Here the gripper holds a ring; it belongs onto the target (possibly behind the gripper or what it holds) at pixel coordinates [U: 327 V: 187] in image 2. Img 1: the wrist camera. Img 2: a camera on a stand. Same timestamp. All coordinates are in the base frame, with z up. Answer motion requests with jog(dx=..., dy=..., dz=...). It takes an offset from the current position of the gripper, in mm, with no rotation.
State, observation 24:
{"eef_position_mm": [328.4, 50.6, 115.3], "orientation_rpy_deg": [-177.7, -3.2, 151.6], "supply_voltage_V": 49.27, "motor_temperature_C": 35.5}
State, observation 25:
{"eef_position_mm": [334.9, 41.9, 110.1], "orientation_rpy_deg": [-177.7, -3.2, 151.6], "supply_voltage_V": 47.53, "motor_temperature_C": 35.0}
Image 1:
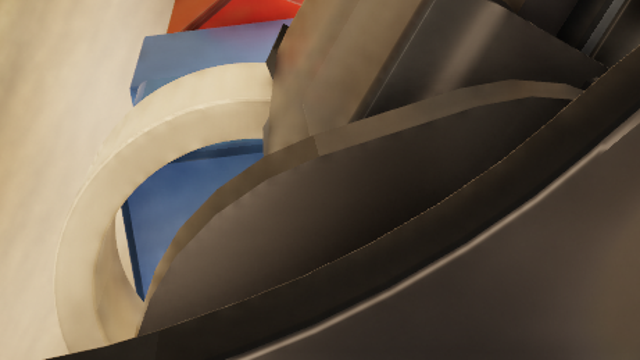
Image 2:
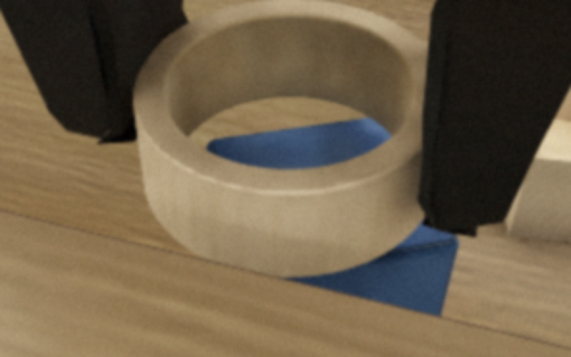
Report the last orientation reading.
[-177.7, -3.2, 151.6]

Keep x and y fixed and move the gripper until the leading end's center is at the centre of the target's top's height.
jog(dx=0.0, dy=0.0, dz=-3.3)

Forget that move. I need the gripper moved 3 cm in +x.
jog(dx=30.0, dy=0.0, dz=0.0)
